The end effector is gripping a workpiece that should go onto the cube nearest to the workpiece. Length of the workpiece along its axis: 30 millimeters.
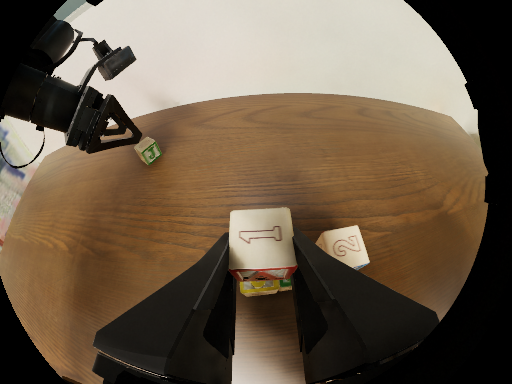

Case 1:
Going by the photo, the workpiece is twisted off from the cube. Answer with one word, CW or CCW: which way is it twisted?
CW
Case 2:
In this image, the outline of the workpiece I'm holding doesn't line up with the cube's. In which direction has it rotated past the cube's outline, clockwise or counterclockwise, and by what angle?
Clockwise, 4°.
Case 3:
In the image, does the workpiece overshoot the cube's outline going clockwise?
Yes.
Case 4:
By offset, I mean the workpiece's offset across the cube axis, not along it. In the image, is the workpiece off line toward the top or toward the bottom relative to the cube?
Toward the top
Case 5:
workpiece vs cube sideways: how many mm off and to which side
4.4 mm, right
